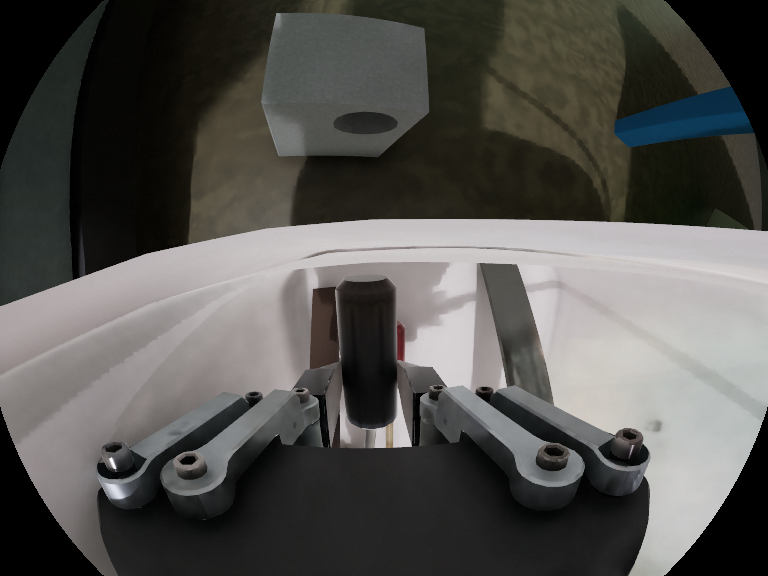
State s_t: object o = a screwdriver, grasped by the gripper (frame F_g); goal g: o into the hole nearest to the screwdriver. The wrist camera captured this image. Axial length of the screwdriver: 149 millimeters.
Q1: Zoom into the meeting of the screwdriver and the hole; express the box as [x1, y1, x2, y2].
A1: [150, 20, 590, 460]
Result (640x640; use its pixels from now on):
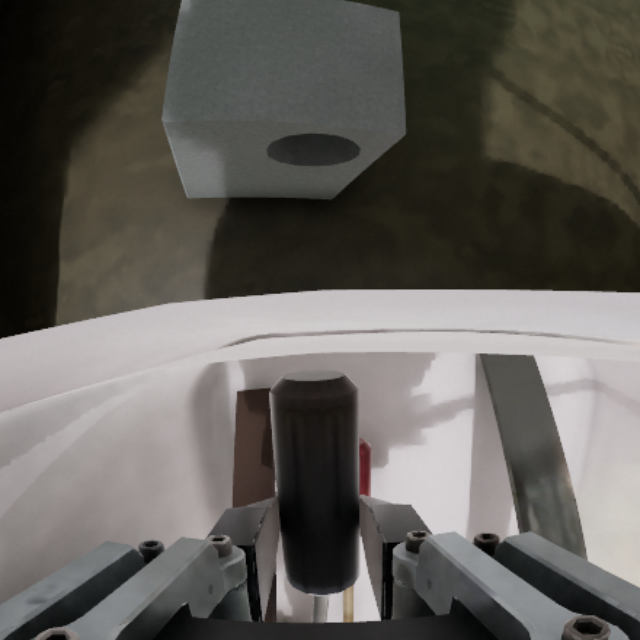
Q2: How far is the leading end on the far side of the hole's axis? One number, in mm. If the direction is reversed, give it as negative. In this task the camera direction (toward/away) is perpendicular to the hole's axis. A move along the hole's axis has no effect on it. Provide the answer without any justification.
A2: 1.7
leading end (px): [314, 374]
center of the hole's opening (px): [313, 151]
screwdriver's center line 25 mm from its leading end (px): [315, 451]
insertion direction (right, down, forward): [0.00, -0.98, -0.21]
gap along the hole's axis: 68.9 mm
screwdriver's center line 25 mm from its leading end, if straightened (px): [315, 451]
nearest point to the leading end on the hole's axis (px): [313, 375]
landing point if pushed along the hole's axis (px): [313, 153]
